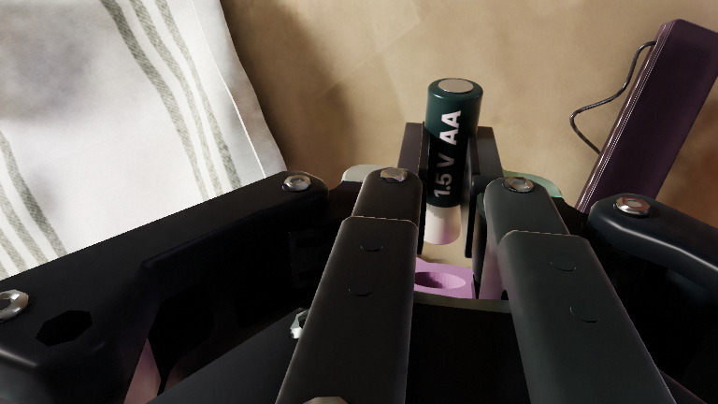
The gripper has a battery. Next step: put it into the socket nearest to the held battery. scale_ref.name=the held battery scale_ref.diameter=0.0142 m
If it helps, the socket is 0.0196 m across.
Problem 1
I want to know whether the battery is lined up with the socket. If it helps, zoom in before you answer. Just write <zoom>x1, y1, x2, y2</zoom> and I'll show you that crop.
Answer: <zoom>280, 80, 600, 400</zoom>
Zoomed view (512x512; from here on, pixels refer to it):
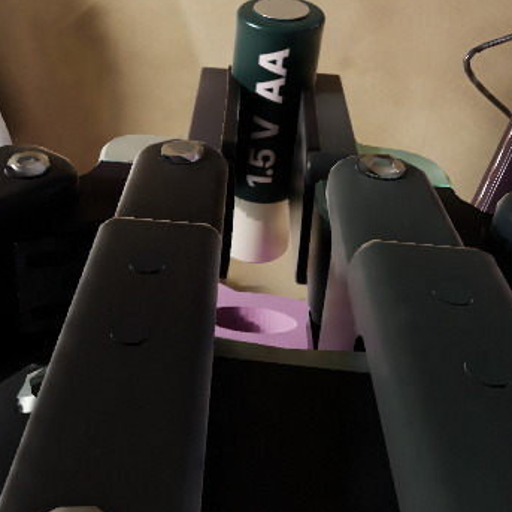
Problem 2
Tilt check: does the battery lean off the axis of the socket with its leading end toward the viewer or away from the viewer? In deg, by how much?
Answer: Away, 30°
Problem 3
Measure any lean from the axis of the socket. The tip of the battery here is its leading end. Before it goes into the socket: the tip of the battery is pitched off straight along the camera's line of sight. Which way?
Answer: Away from the lens
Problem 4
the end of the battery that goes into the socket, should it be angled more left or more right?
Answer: right
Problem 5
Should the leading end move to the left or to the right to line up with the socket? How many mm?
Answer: Right, 0.5 mm
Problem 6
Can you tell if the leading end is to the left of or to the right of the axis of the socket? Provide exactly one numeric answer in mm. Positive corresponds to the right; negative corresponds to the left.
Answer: -0.5
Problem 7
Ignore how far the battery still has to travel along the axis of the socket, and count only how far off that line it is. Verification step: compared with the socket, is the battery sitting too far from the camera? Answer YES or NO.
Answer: NO
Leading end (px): (251, 246)
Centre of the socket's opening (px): (249, 318)
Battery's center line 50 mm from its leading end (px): (281, 10)
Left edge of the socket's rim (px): (203, 314)
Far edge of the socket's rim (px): (250, 306)
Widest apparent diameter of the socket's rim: 94 px
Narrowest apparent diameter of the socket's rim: 26 px
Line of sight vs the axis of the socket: 74°
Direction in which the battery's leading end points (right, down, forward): [0.01, 0.80, 0.59]
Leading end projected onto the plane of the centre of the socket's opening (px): (246, 325)
